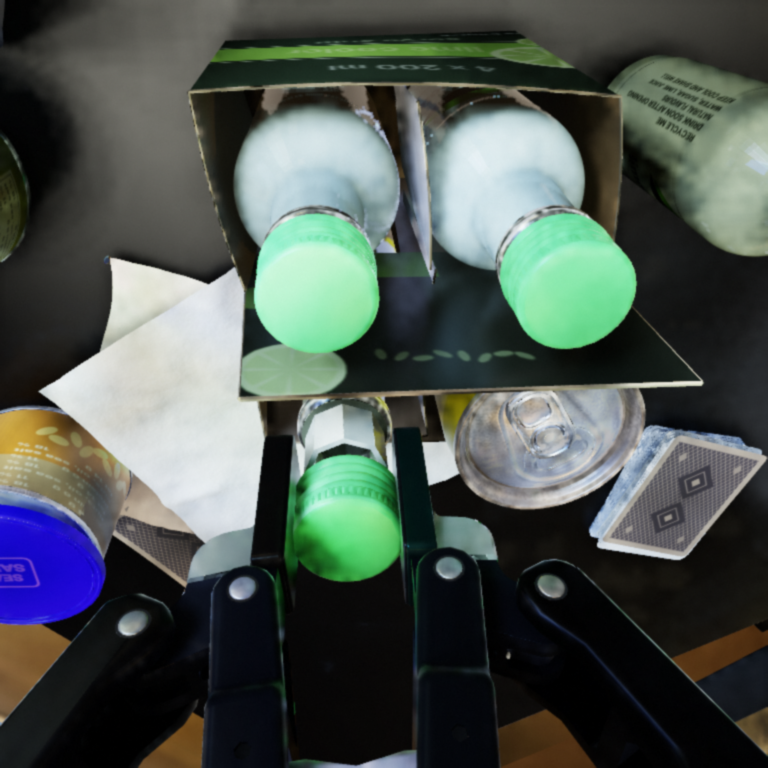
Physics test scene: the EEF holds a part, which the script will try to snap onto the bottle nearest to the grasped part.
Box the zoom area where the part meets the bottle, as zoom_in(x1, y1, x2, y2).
zoom_in(260, 400, 440, 580)
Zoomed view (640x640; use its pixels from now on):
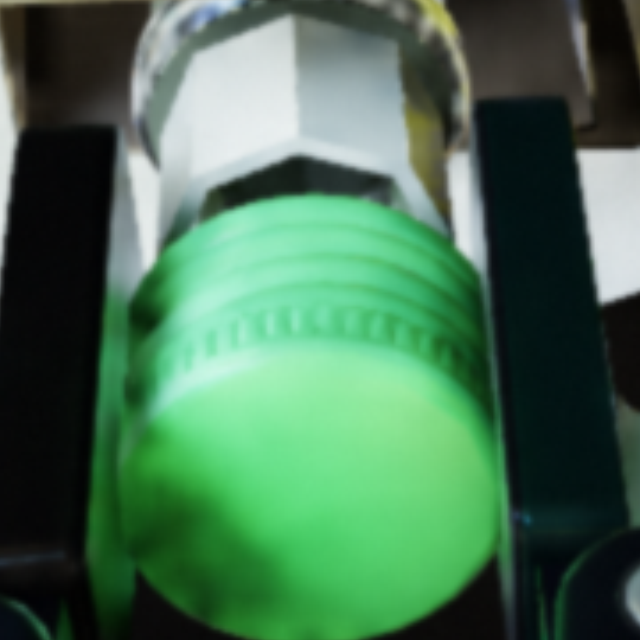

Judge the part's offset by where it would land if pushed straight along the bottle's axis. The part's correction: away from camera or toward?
Toward the camera.

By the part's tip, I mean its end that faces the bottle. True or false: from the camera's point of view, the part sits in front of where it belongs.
False

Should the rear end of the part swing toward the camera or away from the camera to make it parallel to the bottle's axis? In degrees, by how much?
Away, 5°

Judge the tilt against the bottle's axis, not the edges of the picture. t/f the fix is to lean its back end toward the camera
false

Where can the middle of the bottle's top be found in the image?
(306, 250)

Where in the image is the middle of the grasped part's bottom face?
(311, 336)

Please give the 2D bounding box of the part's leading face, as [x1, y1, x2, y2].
[124, 182, 496, 478]

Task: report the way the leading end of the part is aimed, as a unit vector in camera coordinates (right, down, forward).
[-0.06, -0.48, 0.88]

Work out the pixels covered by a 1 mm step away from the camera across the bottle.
10.9

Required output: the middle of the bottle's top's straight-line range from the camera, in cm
16.1 cm

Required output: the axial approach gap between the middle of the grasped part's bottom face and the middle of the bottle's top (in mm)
4.2 mm

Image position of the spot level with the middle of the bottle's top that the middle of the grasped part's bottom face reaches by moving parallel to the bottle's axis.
(309, 294)

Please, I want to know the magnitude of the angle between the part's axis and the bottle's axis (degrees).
5°
